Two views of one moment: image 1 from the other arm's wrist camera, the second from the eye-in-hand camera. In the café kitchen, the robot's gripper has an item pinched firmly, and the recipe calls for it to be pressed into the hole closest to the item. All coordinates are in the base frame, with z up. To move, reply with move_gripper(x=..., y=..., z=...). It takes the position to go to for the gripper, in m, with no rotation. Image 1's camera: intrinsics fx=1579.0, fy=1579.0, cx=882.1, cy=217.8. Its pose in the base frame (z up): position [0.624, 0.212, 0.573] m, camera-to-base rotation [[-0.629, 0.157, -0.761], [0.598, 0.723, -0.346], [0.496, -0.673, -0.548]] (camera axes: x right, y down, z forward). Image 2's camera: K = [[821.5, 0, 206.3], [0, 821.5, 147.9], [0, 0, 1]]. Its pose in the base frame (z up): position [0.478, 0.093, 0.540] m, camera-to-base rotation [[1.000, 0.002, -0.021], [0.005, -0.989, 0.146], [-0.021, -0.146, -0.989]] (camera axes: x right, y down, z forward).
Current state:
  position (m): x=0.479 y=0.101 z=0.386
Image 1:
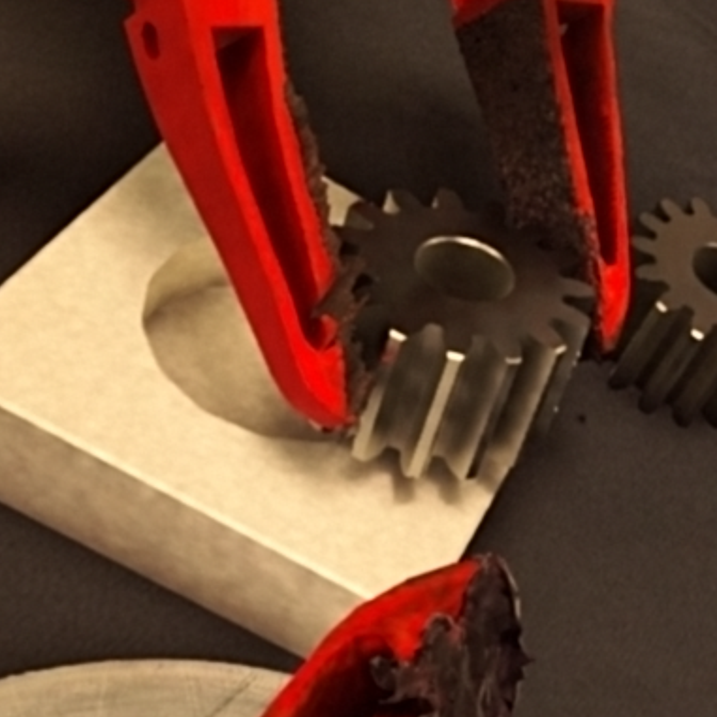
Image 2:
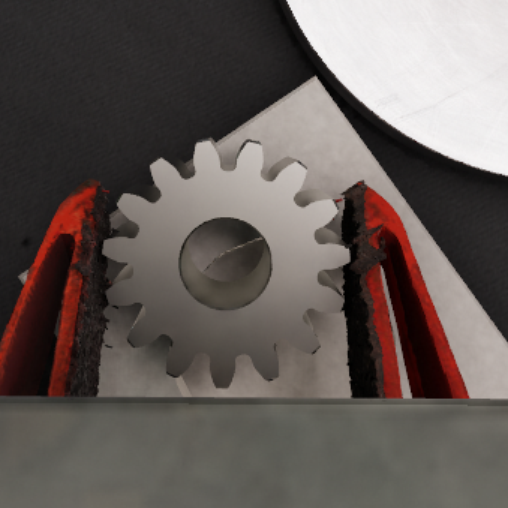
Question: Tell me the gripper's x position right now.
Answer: 0.479 m
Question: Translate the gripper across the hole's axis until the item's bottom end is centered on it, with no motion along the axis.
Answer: move_gripper(x=0.491, y=0.080, z=0.386)
